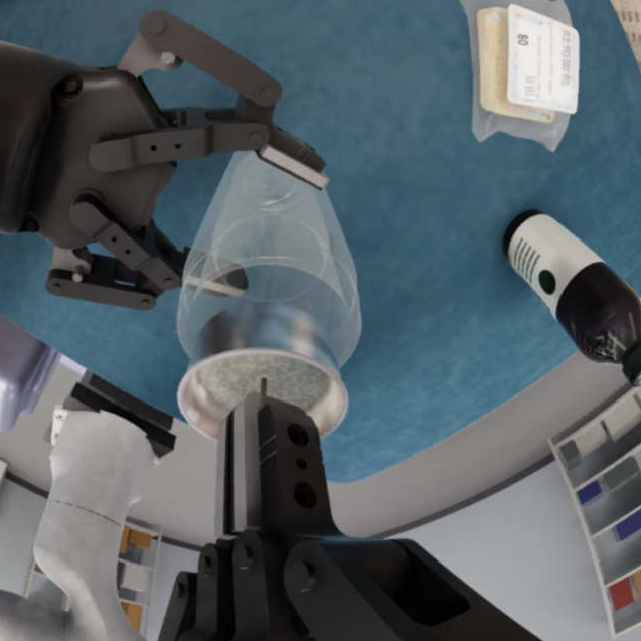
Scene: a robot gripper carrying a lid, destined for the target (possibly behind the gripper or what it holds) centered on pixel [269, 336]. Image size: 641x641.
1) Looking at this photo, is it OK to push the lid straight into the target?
No. Shift the lid 7.9 mm towards the camera. Then slide it straight in.
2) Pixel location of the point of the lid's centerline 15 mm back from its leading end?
[263, 392]
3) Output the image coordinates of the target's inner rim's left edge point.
[187, 332]
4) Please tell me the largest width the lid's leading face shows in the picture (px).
140 px
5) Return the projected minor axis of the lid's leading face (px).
98 px
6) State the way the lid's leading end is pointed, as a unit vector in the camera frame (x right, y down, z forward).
[0.01, -0.61, 0.79]
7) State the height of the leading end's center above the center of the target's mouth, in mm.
2.5 mm
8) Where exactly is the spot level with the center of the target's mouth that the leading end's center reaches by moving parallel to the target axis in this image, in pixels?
[265, 353]
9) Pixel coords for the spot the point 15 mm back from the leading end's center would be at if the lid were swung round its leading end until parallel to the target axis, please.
[263, 393]
